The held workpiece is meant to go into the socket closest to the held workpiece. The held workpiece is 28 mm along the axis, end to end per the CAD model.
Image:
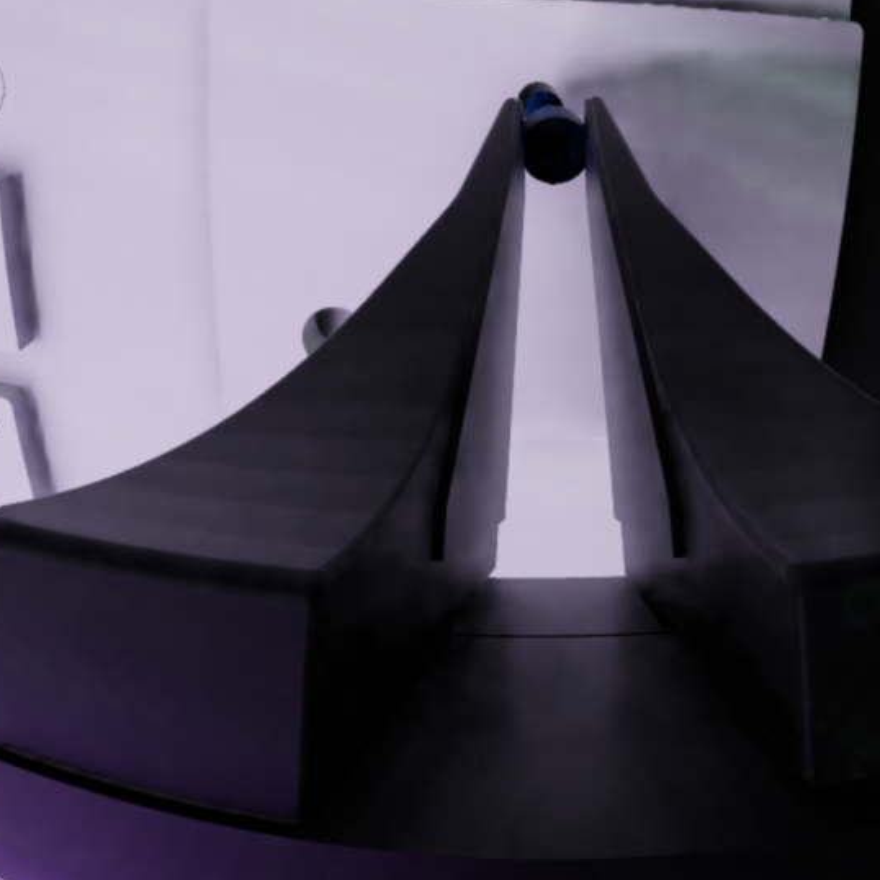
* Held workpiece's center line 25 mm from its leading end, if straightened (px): (550, 127)
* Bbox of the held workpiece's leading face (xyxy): [524, 90, 563, 127]
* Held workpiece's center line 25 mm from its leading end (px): (554, 146)
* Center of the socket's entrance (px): (538, 102)
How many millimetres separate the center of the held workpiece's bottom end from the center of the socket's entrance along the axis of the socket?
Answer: Hard to tell when looking along the axis: roughly 4 to 22 mm. A side view would help.
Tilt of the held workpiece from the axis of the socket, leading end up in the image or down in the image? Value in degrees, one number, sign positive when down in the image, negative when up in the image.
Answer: -8
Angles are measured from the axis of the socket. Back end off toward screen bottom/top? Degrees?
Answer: Toward screen bottom, 8°
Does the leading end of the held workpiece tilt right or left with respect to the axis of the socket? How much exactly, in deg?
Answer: Left, 2°
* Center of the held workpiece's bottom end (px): (543, 108)
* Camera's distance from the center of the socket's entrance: 17.4 cm
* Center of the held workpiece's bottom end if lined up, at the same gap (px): (540, 108)
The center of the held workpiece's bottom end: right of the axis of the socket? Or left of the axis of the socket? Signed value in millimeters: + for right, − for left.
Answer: +0.7
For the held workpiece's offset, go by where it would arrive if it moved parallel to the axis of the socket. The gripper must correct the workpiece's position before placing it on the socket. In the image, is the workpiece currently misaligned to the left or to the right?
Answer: To the right
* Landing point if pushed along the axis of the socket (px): (541, 102)
